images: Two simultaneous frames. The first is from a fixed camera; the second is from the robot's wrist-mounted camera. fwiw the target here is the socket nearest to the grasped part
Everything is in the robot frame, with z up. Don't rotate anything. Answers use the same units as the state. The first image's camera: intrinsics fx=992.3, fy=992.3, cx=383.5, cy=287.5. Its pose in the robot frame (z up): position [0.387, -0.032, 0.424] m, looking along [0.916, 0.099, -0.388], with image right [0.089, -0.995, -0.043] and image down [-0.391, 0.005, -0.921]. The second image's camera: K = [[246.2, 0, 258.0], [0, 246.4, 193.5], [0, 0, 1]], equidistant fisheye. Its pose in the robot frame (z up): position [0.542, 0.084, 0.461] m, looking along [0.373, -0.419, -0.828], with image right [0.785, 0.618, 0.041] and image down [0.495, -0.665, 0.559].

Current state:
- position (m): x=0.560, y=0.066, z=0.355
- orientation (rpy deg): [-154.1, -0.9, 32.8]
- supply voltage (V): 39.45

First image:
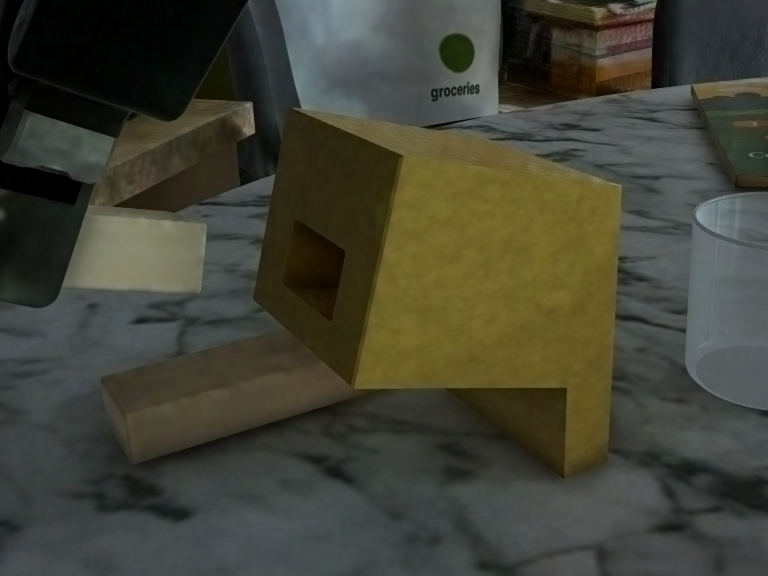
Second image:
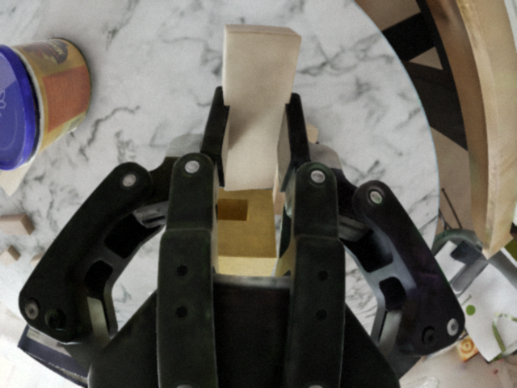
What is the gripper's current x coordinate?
0.560
